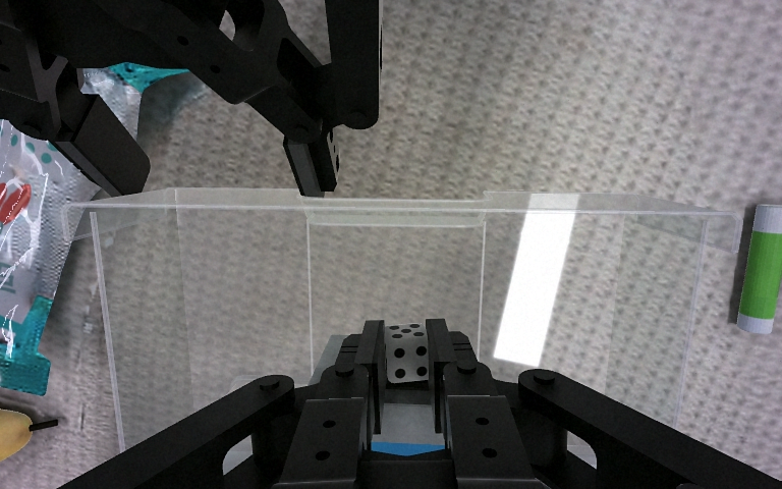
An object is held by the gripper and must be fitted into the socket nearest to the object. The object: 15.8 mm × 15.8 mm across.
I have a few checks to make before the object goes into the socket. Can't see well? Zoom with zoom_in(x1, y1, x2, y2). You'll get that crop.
zoom_in(340, 310, 480, 450)
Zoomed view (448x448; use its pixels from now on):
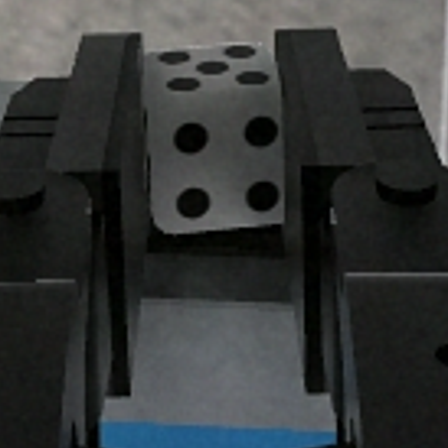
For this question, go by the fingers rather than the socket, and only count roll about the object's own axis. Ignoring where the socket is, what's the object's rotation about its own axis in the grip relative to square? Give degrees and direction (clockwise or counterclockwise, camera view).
9° counterclockwise
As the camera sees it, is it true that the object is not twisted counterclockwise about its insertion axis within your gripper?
No
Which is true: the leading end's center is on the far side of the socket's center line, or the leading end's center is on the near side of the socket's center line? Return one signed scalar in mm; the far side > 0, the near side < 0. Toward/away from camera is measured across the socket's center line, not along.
-8
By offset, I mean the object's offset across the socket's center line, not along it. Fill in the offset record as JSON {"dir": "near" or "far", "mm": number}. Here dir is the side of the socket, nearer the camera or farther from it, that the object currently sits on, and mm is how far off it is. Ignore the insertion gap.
{"dir": "near", "mm": 8}
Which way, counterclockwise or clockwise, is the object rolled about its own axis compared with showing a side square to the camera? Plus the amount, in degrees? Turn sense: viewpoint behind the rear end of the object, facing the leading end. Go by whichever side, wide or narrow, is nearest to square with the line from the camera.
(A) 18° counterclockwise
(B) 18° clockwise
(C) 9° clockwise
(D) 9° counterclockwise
D
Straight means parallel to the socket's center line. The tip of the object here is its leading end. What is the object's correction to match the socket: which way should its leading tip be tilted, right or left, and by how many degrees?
Left, 3 degrees
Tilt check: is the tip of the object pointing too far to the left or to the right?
right
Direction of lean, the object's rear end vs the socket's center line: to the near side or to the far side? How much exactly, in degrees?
near side, 1°
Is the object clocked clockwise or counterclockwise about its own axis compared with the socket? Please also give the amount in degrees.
counterclockwise, 10°
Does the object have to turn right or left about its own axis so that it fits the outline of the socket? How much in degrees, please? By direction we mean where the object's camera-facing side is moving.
left, 10°
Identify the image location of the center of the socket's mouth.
(230, 202)
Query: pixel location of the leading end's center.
(216, 199)
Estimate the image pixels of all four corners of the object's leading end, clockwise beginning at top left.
(140, 173), (270, 161), (300, 228), (156, 242)
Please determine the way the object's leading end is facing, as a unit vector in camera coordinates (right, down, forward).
[0.04, 0.98, 0.21]
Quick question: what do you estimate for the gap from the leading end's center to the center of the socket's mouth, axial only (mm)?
4 mm
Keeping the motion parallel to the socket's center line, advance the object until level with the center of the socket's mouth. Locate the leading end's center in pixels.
(215, 235)
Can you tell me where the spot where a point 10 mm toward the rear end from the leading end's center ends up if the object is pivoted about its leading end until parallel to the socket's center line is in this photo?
(219, 116)
